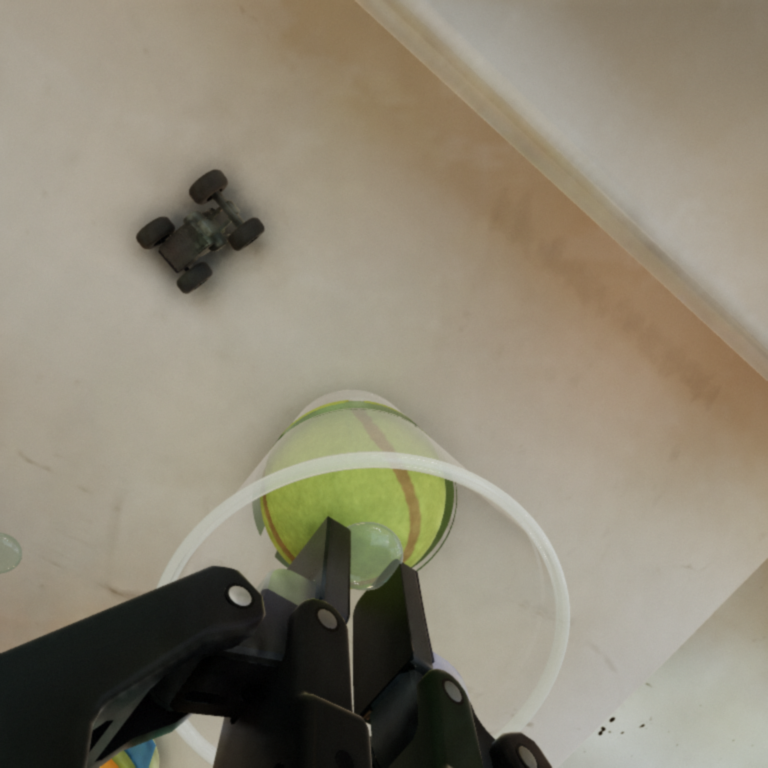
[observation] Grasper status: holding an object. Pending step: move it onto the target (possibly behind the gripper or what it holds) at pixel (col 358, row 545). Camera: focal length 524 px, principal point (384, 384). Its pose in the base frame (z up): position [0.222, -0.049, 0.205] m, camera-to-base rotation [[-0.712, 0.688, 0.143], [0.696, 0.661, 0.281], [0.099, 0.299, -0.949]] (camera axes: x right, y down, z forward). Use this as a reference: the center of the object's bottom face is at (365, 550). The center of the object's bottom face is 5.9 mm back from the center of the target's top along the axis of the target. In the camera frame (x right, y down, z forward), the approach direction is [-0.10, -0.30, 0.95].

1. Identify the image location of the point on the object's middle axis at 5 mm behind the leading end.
(366, 560)
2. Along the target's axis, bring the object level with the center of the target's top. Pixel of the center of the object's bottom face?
(364, 538)
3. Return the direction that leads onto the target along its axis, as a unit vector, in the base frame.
[0.00, 0.00, -1.00]
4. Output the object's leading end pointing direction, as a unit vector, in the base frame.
[0.00, 0.05, -1.00]
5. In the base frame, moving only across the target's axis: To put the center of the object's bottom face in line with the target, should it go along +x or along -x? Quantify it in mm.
+x, 2.8 mm
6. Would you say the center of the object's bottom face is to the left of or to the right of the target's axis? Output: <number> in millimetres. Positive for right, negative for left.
1.9
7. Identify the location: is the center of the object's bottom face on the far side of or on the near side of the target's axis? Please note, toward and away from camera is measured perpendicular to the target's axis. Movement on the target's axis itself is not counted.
near side
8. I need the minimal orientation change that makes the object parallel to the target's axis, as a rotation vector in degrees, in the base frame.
[-3, 0, 0]
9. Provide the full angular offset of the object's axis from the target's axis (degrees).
2.7°
